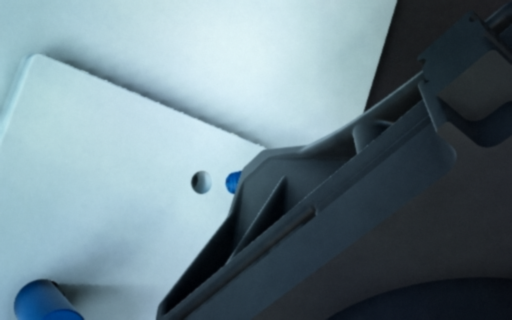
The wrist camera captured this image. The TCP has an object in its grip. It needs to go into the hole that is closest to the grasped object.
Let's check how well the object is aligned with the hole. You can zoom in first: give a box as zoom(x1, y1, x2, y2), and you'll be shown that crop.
zoom(170, 130, 270, 230)
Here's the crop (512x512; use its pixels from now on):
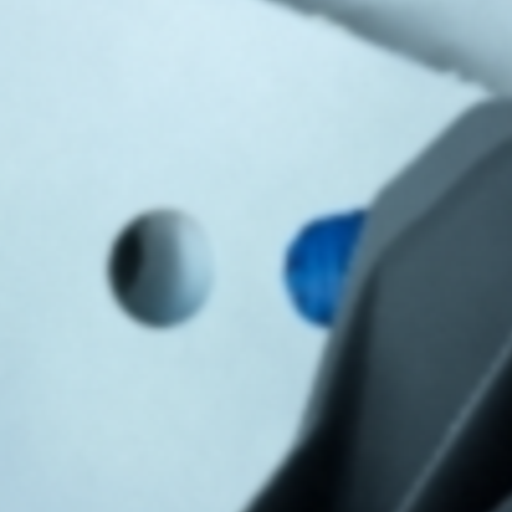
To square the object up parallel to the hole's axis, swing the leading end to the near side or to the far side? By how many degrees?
Unclear from this view: somewhere between 20 degrees to the near side and 8 degrees to the far side. I'd look again from closer, or from another side.
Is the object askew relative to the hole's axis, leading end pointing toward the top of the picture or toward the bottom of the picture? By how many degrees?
Can't tell exactly from this view: probably between 7 degrees down and 35 degrees down. A closer look or another angle would help.
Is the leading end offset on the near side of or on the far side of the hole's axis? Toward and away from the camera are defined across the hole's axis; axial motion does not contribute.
Far side
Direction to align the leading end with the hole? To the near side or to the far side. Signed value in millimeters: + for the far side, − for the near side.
-3.2
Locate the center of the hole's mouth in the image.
(164, 268)
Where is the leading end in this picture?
(327, 273)
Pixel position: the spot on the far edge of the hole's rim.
(216, 277)
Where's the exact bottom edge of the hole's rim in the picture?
(154, 326)
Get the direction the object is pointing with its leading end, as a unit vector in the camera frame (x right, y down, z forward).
[-0.58, 0.14, 0.80]
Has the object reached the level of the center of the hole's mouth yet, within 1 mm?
No
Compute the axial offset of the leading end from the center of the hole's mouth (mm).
20.3
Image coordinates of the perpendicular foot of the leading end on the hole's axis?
(284, 290)
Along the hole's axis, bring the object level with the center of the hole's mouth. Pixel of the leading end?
(205, 252)
